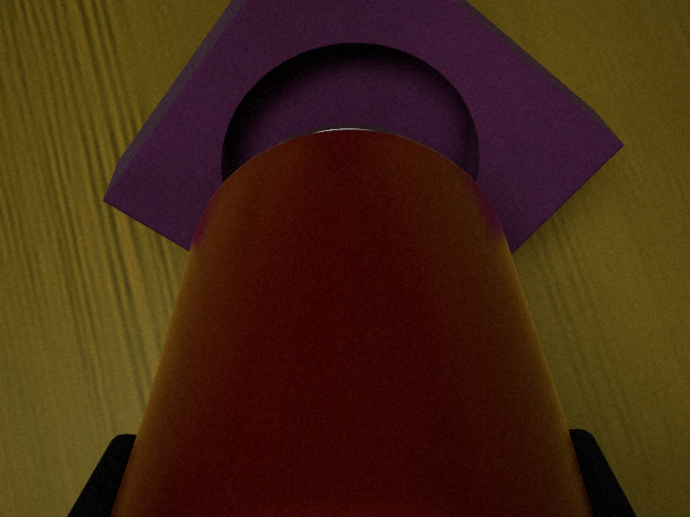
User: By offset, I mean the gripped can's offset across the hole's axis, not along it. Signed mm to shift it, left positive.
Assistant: -3 mm

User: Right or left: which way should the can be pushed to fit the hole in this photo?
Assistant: It should be pushed to the right.

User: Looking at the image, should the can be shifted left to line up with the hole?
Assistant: No

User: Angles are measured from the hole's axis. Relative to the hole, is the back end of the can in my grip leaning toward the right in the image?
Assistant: No

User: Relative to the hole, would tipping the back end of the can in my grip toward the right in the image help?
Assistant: Yes
